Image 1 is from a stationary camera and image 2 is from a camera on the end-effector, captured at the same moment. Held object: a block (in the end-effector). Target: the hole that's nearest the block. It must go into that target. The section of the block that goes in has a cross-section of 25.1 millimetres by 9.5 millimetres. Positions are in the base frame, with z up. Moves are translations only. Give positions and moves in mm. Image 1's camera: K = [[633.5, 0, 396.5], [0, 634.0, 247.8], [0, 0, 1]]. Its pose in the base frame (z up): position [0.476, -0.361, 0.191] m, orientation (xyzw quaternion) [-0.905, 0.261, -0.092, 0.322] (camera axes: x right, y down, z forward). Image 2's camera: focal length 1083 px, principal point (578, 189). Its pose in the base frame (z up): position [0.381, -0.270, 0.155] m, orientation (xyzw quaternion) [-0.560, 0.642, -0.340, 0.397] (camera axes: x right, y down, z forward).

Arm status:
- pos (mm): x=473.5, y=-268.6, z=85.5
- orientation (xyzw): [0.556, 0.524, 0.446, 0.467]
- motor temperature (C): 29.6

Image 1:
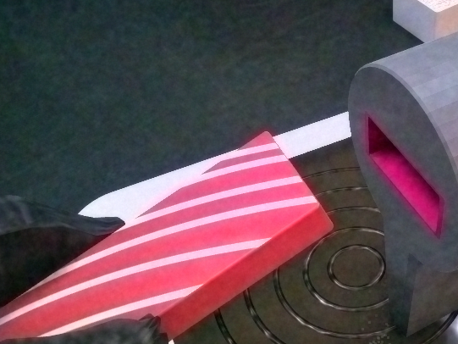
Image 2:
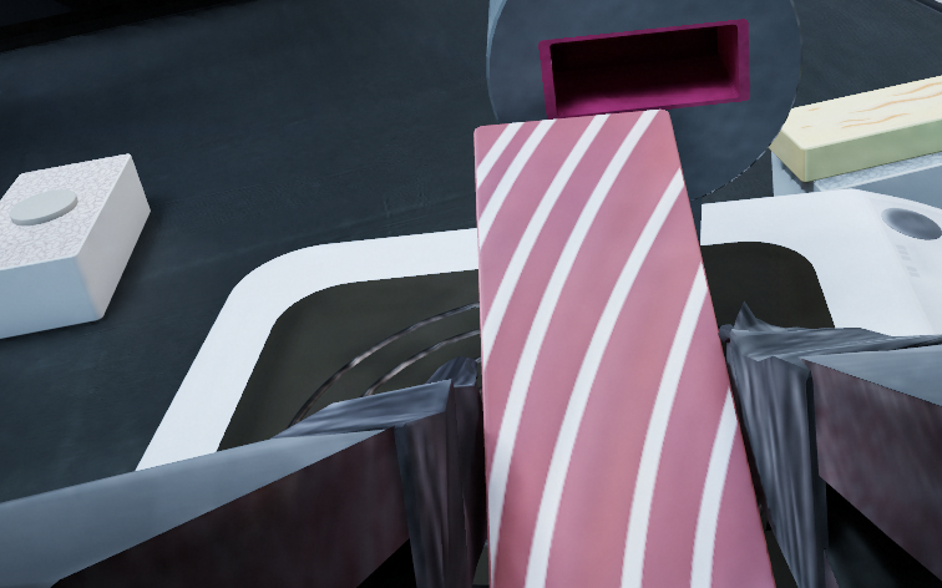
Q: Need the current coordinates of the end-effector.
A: x=473.5, y=-268.6, z=85.5
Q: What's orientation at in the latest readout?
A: [0.556, 0.524, 0.446, 0.467]
